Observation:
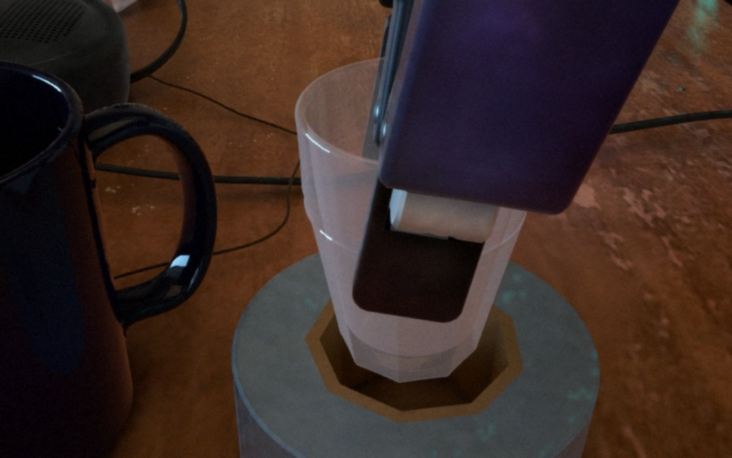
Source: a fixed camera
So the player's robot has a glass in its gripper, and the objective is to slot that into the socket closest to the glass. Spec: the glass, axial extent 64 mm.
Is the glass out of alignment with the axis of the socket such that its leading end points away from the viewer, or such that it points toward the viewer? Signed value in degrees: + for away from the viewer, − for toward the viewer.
1
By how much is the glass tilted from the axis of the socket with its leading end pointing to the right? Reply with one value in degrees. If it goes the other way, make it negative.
1
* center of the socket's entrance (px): (414, 340)
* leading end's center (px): (408, 335)
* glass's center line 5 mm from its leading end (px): (409, 320)
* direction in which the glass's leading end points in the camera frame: [0.00, 0.81, 0.58]
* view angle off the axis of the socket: 48 degrees
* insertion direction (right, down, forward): [-0.02, 0.82, 0.57]
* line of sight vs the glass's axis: 47 degrees
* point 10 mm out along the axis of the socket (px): (417, 310)
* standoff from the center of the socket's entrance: 2.6 mm
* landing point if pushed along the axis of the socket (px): (408, 343)
